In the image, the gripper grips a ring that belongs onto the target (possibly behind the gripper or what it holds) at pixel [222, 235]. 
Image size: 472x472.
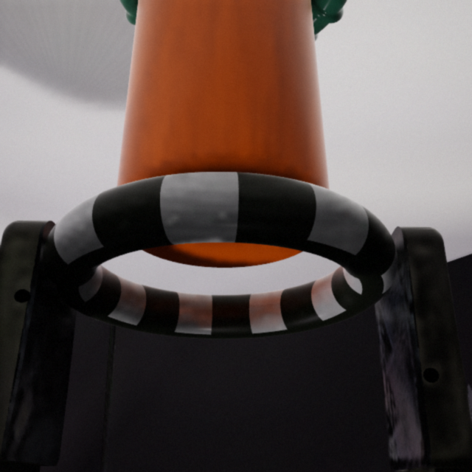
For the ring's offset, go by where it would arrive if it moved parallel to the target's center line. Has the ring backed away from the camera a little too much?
No
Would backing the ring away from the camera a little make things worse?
No
